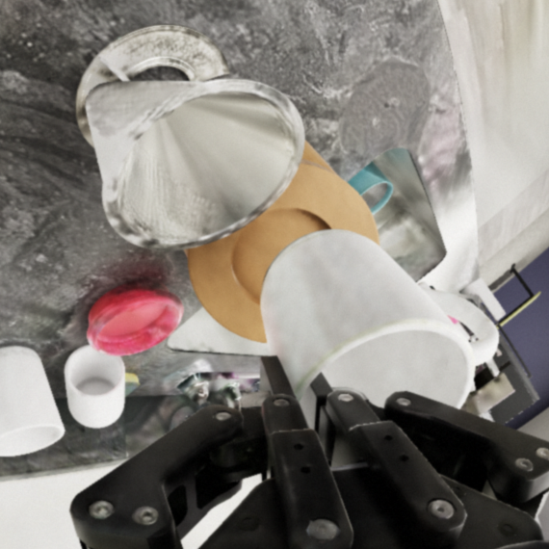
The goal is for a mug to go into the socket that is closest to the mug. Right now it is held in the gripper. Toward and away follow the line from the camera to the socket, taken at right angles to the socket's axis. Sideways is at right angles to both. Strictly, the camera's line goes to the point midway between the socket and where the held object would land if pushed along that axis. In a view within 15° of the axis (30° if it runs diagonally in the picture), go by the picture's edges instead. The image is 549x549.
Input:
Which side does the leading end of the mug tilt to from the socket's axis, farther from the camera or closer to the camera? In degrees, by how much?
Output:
Closer, 6°
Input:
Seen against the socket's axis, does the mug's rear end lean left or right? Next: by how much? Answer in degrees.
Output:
Right, 1°
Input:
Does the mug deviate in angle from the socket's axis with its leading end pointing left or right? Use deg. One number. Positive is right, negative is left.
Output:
-1
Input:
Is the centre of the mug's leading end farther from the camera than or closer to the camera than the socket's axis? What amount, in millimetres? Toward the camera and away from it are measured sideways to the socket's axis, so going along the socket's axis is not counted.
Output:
Closer, 7.4 mm
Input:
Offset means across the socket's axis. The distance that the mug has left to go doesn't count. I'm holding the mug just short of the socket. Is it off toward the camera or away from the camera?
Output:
It's off toward the camera.
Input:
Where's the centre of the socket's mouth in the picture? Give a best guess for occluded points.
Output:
[286, 261]
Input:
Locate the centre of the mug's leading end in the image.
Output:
[325, 288]
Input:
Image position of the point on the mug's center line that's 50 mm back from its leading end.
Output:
[354, 345]
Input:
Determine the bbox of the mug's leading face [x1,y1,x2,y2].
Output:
[261, 228, 386, 341]
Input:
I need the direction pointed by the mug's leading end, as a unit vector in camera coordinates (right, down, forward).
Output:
[-0.04, -0.57, 0.82]
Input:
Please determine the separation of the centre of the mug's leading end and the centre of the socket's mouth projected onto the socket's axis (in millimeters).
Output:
72.7 mm
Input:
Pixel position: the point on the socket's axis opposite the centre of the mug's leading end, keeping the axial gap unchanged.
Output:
[306, 310]
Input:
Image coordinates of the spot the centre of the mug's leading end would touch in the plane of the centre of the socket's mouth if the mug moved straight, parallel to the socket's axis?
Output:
[301, 243]
